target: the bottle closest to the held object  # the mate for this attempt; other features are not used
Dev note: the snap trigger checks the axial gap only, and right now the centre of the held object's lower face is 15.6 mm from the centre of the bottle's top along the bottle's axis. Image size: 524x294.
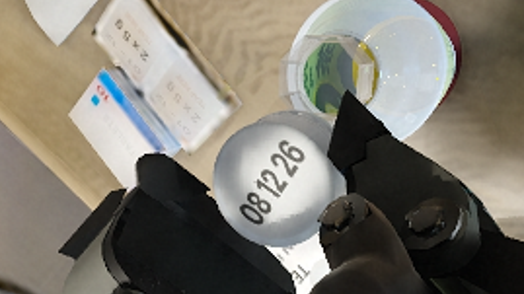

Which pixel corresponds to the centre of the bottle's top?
x=319, y=81
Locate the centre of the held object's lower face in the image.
x=294, y=168
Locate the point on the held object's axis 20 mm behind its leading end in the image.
x=269, y=187
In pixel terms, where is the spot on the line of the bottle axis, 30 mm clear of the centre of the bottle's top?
x=280, y=87
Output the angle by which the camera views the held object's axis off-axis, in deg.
21 degrees
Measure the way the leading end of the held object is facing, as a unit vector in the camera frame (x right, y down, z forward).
[0.33, -0.27, 0.90]
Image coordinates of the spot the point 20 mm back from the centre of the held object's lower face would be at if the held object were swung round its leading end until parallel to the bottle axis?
x=265, y=187
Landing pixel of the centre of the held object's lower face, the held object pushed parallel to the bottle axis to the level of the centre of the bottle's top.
x=312, y=157
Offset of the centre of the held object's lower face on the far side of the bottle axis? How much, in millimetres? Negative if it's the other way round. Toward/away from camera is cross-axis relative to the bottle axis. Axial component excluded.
11
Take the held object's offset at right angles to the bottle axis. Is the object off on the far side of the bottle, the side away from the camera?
Yes
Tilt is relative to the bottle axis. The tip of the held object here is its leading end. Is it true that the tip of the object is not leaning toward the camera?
Yes
